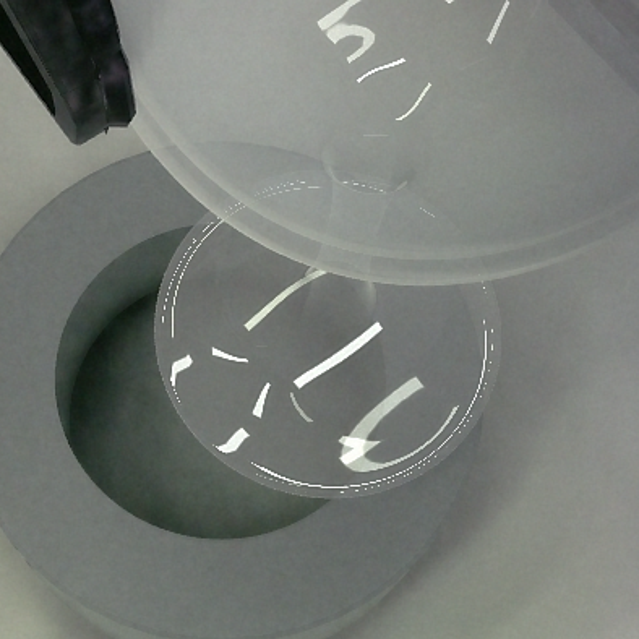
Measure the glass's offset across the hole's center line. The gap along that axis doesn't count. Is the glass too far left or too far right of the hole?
right

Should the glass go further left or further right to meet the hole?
left

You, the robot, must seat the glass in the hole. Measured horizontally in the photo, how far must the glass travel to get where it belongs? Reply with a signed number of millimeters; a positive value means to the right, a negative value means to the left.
-20.9 mm

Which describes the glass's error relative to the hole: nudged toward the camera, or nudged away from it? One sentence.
It's nudged away from the camera.
